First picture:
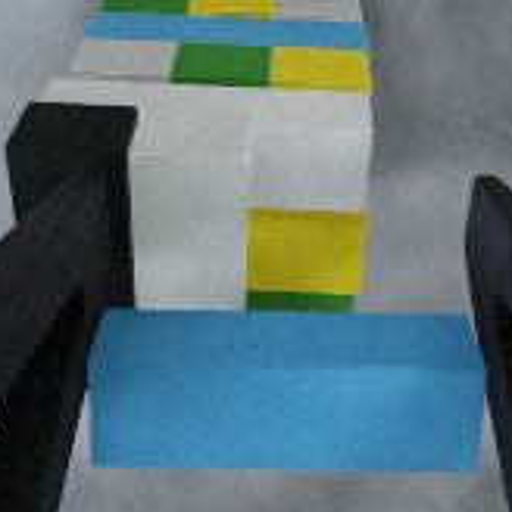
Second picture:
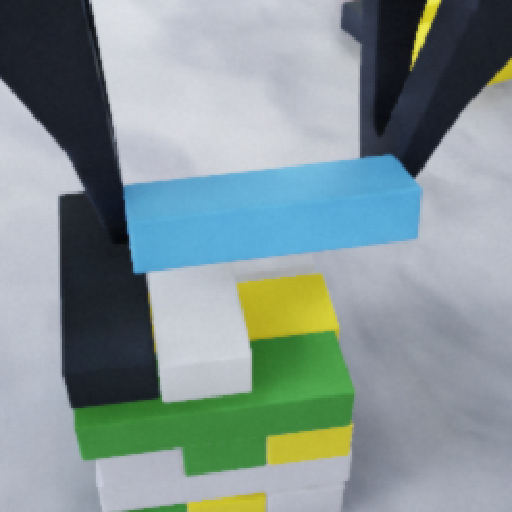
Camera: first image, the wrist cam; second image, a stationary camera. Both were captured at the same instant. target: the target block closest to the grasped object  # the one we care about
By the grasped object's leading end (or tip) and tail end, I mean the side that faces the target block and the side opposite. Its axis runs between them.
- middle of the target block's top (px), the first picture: x=305, y=259
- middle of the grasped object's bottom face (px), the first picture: x=285, y=359
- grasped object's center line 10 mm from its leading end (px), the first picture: x=285, y=419
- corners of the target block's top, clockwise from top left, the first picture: x=244, y=219, x=369, y=223, x=362, y=297, x=244, y=293
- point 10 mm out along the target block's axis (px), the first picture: x=305, y=313
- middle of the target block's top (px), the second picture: x=282, y=304
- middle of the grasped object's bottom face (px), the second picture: x=269, y=237
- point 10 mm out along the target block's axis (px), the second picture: x=284, y=266
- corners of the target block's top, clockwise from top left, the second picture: x=226, y=282, x=322, y=270, x=342, y=327, x=240, y=341
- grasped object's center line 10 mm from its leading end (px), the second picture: x=268, y=186
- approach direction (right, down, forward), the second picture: [0.04, 0.69, 0.73]
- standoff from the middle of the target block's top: 17.6 mm
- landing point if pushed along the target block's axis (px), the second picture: x=268, y=305
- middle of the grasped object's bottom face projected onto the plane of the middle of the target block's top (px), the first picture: x=287, y=258
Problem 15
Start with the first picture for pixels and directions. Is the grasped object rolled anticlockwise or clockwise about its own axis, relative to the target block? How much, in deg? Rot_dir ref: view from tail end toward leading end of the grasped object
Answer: anticlockwise, 1°
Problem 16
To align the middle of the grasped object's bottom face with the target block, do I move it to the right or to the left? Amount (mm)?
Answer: right, 2.9 mm
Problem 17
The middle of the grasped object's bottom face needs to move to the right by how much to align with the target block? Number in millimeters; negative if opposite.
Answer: 2.9
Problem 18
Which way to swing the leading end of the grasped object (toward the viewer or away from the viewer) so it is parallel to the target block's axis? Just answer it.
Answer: toward
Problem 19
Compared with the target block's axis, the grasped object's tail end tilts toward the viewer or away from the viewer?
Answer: toward
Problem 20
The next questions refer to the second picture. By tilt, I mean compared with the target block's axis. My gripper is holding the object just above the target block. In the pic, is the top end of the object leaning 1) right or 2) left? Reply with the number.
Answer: 2
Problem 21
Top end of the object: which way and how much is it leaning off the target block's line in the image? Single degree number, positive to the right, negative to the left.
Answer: -2°
